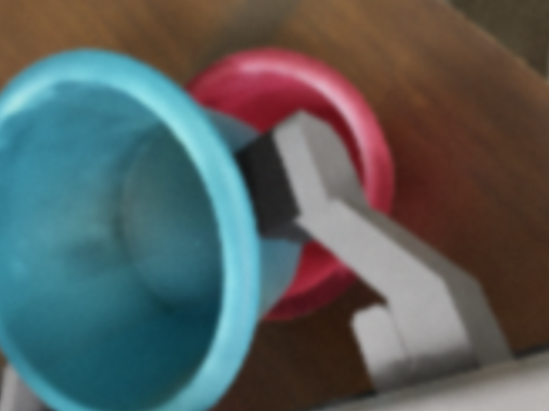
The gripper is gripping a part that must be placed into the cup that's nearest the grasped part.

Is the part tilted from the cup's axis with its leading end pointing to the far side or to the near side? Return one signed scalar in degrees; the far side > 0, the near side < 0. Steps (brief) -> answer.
If it were straight, the part would be seen about 33° from end-on
It's seen about 33° from end-on
Its rear end leans 33 - 33 = 0°
Answer: 0

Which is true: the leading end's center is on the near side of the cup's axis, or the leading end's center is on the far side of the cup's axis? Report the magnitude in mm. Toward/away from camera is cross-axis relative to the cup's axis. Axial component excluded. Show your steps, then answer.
Leading end at (204, 221), cup at (249, 188)
Gap along the axis ≈ 6.2 mm
Pushed straight in, it lands at (217, 219)
Its miss has a component of 36.3 px to the far side
Scale that way ≈ 3.24 px/mm
Offset = 36.3 / 3.24 = 11.2 mm
Answer: 11.2 mm to the far side

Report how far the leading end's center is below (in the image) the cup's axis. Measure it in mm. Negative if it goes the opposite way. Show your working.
Leading end at (204, 221), cup at (249, 188)
Gap along the axis ≈ 6.2 mm
Pushed straight in, it lands at (217, 219)
Its miss has a component of 26.1 px toward the bottom of the picture
Scale that way ≈ 3.74 px/mm
Offset = 26.1 / 3.74 = 7.0 mm
Answer: 7.0

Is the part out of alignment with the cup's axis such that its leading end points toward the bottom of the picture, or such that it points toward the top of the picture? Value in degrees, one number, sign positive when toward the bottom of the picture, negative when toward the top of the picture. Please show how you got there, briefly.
Leading end at (204, 221)
30 mm back along its center line: (131, 240)
If it were straight, that would be at (130, 234)
The difference has a component of 6.0 px toward the bottom of the picture
At about 4.61 px/mm, that's 6.0 / 4.61 = 1.3 mm
Its rear end leans asin(1.3 / 30) = 2° that way, so its leading end points toward the top of the picture
Answer: -2

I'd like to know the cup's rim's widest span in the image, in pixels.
231

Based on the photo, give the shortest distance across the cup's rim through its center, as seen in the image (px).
204

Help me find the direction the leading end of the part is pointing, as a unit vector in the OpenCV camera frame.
[0.53, -0.16, 0.83]
